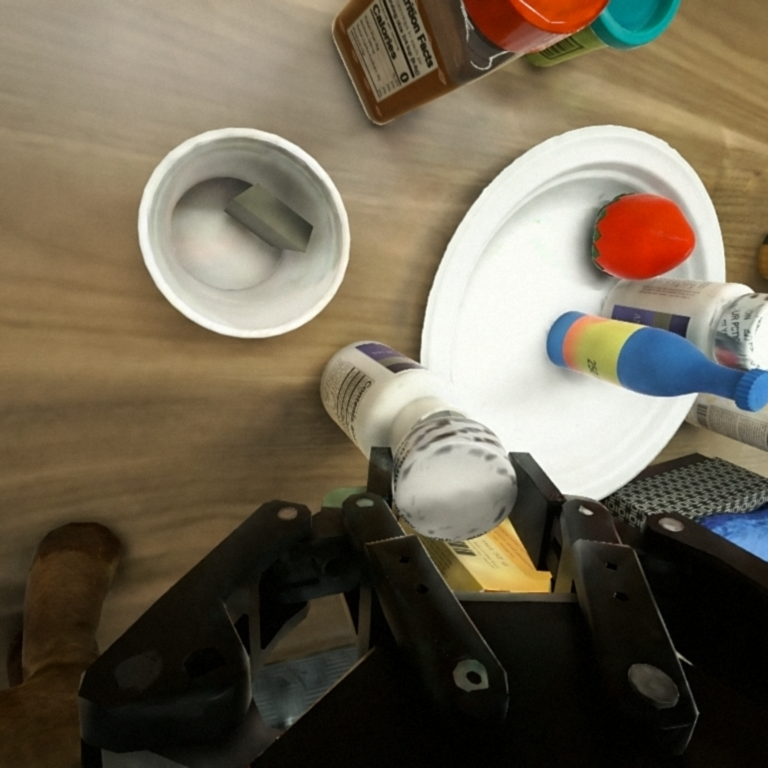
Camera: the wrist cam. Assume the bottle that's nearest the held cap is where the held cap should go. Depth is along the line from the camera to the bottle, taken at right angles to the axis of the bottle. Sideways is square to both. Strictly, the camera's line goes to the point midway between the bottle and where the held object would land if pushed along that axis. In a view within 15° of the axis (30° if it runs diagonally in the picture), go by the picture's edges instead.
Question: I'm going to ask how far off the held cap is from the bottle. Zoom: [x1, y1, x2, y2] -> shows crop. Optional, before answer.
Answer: [300, 360, 500, 560]
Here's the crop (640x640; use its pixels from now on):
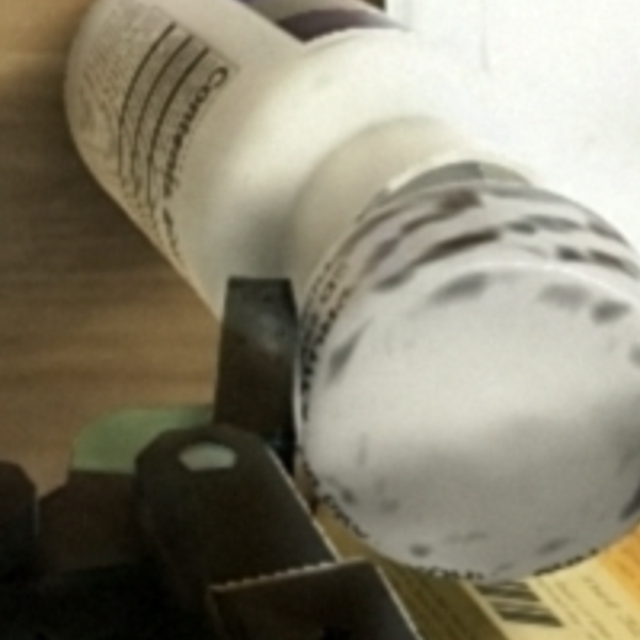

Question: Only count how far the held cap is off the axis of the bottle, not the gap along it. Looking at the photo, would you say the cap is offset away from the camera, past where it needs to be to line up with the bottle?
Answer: No

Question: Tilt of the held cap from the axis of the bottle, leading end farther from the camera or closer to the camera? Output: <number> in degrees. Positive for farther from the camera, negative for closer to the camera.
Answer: 13

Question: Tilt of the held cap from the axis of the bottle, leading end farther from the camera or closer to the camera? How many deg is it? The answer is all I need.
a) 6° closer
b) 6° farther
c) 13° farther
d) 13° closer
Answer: c

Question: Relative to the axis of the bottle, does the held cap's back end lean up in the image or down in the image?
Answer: down

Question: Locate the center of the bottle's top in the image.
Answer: (452, 279)

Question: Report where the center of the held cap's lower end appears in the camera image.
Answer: (475, 332)

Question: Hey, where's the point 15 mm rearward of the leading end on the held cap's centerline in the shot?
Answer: (494, 417)

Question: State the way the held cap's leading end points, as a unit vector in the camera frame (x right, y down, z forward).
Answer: [0.00, -0.40, 0.92]

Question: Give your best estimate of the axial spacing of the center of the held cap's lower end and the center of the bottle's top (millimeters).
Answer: 11 mm

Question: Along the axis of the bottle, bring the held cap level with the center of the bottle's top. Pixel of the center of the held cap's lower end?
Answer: (425, 290)

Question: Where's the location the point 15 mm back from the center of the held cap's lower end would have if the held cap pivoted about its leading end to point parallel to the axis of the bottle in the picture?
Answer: (552, 397)
